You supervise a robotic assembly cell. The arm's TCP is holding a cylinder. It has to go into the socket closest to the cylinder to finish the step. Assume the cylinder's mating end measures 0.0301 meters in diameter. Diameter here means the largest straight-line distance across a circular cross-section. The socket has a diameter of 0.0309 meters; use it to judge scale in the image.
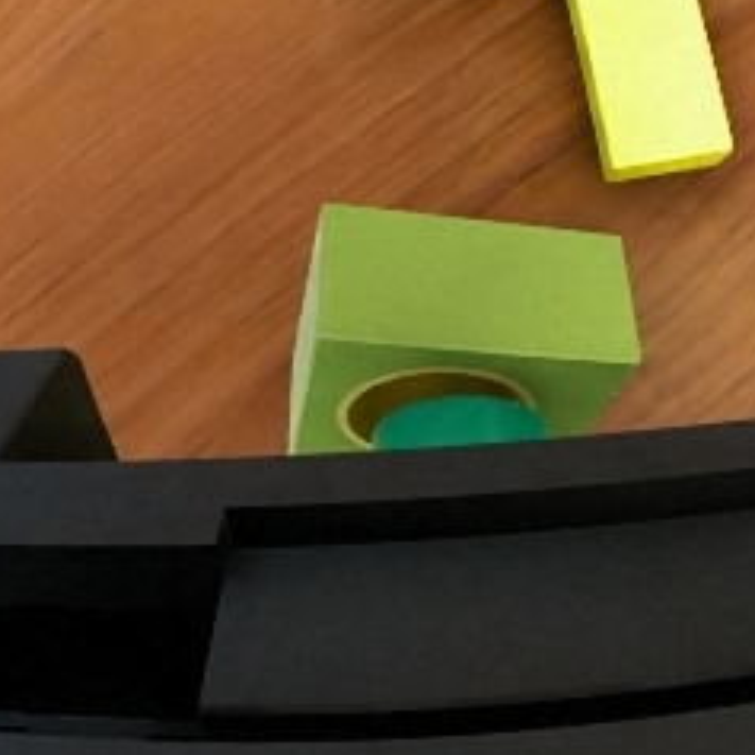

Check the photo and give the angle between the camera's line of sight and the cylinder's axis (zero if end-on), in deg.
65
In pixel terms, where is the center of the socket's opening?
[436, 417]
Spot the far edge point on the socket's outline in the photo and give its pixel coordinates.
[439, 455]
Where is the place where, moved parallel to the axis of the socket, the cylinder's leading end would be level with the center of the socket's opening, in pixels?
[459, 417]
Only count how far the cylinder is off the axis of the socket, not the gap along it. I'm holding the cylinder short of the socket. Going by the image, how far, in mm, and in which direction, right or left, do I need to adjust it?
3.8 mm, left
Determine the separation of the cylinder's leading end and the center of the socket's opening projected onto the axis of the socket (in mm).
3.0
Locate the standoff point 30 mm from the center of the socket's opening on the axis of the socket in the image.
[443, 585]
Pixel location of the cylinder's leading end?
[460, 433]
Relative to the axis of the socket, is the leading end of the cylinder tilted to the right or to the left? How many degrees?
0 deg
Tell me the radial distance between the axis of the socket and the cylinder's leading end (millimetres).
3.8
